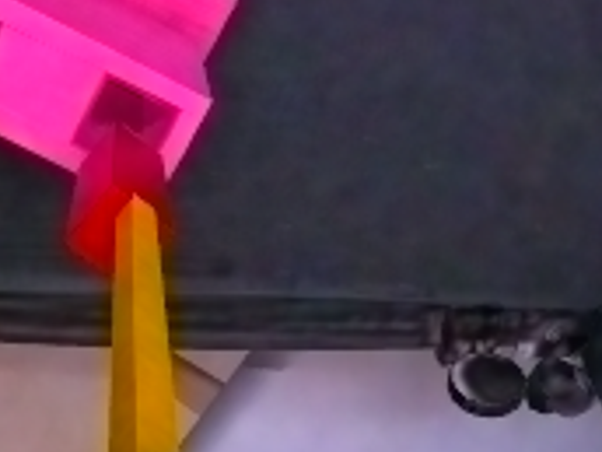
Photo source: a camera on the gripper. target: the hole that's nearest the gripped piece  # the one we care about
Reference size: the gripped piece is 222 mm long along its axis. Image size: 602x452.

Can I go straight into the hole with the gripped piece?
No. Tilt the gripped piece's back end 3° away from the camera, pivoting on its leading end. Twist it 11° counterclockwise, as seen from its back end. Shift the gripped piece 5.2 mm towards the camera. Then push it straight in.

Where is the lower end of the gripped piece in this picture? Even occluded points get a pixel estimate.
(120, 161)

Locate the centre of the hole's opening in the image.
(123, 128)

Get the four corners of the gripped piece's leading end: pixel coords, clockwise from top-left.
(115, 120), (163, 156), (125, 202), (78, 166)

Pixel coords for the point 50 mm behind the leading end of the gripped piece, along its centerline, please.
(119, 222)

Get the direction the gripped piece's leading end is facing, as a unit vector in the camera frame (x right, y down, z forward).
[0.00, -0.15, 0.99]

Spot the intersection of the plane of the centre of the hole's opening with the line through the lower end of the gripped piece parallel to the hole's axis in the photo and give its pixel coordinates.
(122, 147)

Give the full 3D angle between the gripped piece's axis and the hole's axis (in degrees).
4°
